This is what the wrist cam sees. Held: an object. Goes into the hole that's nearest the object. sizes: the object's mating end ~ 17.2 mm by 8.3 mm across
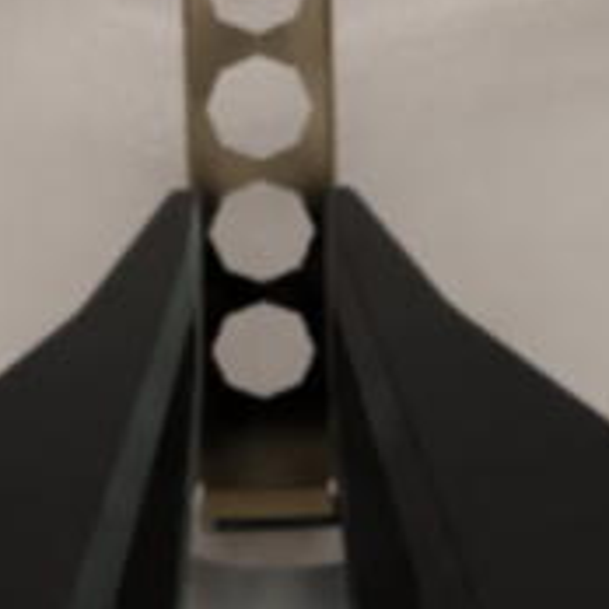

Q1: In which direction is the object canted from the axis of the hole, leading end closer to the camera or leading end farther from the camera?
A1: farther
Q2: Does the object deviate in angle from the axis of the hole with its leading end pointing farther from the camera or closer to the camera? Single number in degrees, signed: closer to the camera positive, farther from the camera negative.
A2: -8
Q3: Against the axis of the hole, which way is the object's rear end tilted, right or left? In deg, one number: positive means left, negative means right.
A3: -1
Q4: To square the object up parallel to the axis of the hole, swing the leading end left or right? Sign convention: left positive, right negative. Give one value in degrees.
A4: -1
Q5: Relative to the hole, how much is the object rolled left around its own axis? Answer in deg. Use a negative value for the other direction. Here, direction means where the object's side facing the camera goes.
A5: 0
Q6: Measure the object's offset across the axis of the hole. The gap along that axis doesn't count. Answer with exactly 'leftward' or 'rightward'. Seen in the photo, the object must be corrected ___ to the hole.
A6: rightward
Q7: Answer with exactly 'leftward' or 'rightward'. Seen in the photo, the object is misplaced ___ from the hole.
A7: leftward
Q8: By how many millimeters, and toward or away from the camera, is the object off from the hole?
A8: 4.3 mm toward the camera.
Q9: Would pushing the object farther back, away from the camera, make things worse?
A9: No
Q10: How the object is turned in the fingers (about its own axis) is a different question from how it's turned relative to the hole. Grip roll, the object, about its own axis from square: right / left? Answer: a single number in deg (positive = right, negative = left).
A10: 1
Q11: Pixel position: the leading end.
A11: [266, 502]
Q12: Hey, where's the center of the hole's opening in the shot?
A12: [290, 512]
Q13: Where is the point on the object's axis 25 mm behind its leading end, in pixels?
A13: [264, 314]
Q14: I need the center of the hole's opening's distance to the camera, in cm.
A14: 13.3 cm
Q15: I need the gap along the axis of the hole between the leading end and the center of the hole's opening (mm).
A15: 3.1
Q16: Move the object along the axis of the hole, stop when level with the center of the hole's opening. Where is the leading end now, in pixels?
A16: [267, 524]
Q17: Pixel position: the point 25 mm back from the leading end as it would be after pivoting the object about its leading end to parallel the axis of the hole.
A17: [260, 308]
